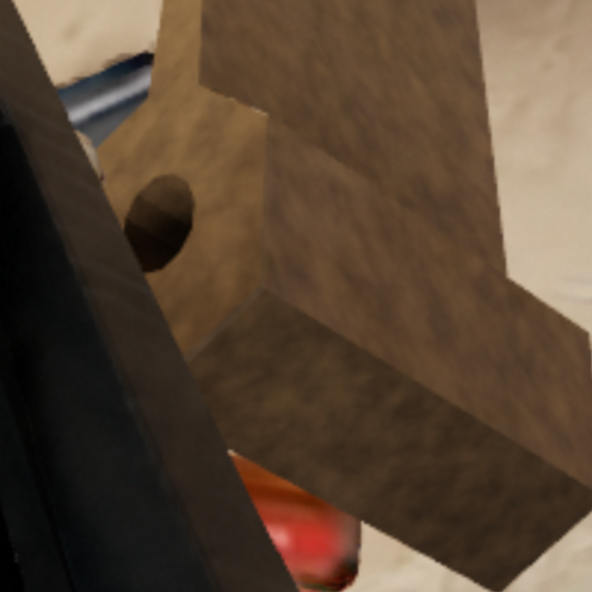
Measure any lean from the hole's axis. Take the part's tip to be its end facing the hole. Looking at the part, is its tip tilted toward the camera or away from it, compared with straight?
away
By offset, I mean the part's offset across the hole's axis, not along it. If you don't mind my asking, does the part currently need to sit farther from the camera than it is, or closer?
farther
